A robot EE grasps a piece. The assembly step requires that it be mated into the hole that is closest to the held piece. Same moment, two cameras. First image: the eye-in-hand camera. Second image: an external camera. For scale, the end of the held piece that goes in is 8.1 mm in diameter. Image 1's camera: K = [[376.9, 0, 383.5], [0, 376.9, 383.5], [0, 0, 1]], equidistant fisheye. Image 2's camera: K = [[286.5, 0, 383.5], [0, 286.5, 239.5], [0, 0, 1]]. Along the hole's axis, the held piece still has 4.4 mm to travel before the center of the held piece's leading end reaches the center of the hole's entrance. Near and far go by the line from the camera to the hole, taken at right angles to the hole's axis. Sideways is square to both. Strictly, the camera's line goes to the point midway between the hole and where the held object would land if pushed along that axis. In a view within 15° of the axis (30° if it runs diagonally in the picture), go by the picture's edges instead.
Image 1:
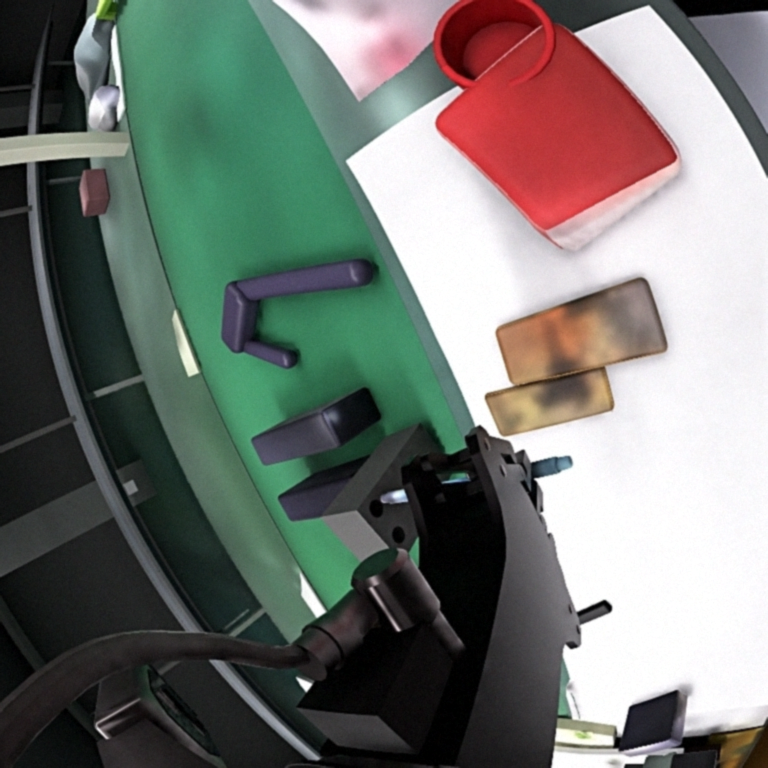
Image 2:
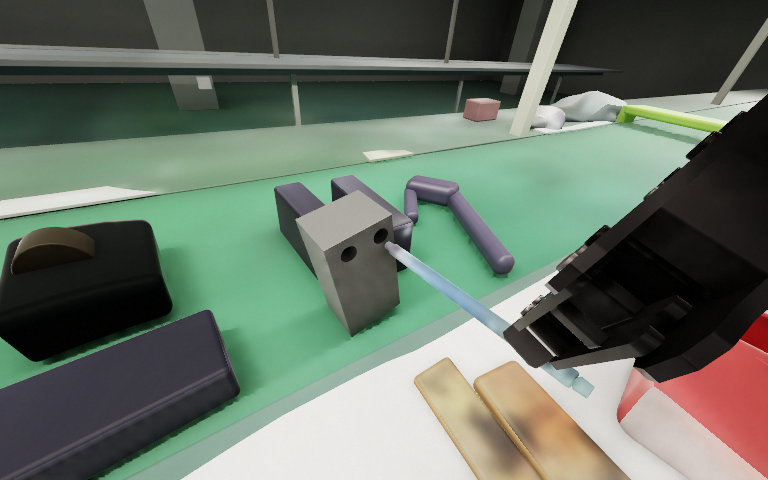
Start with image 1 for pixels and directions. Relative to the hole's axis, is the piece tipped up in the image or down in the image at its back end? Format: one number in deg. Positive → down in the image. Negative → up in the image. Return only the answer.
3
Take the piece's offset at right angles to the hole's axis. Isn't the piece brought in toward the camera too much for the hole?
No
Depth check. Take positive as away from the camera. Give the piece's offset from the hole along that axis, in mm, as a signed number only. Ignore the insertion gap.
+4.5
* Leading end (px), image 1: (383, 498)
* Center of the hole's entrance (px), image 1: (376, 508)
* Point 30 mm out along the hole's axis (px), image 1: (408, 501)
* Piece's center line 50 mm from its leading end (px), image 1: (438, 489)
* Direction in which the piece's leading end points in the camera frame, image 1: [-0.62, 0.32, 0.71]
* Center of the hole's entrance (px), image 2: (380, 236)
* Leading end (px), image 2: (387, 245)
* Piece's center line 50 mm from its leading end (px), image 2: (438, 282)
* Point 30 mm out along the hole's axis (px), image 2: (408, 259)
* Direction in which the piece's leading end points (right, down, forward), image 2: [-0.59, -0.42, 0.69]
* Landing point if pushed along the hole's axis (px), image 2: (384, 241)
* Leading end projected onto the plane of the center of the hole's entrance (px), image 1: (379, 499)
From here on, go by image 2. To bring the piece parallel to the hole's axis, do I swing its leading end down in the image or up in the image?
Up
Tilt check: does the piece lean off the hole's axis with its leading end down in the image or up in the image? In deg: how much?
Down, 3°
